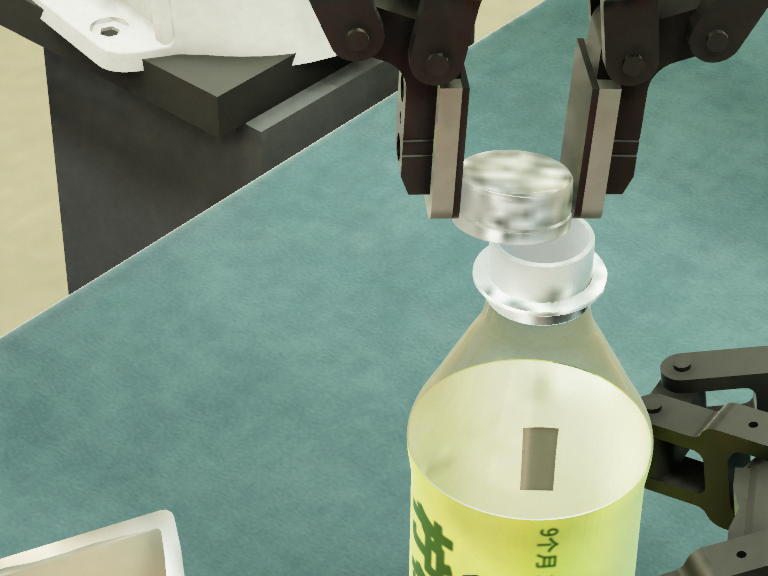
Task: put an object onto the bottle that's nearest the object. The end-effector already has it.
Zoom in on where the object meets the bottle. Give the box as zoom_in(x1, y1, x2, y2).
zoom_in(350, 90, 670, 410)
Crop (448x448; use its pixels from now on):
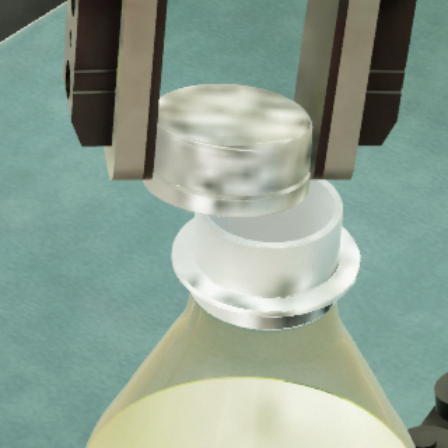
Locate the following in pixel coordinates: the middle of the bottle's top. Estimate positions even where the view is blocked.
[269, 202]
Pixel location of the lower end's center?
[225, 181]
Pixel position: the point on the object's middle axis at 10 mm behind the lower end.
[230, 127]
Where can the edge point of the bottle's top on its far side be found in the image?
[270, 160]
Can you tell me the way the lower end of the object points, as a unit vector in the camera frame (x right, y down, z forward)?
[-0.05, 0.89, 0.45]
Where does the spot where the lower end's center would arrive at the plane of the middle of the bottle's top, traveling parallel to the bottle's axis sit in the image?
[224, 205]
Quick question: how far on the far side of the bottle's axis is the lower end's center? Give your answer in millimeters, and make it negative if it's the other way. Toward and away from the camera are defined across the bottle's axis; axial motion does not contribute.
-1.3
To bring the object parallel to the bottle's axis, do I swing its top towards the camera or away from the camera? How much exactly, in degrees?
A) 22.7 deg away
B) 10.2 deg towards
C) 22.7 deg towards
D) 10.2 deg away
B
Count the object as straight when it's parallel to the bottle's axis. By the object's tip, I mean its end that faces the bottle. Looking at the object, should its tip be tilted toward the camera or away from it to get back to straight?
away
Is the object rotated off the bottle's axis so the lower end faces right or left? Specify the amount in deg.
Left, 2.2 deg
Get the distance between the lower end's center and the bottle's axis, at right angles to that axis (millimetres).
7.6 mm
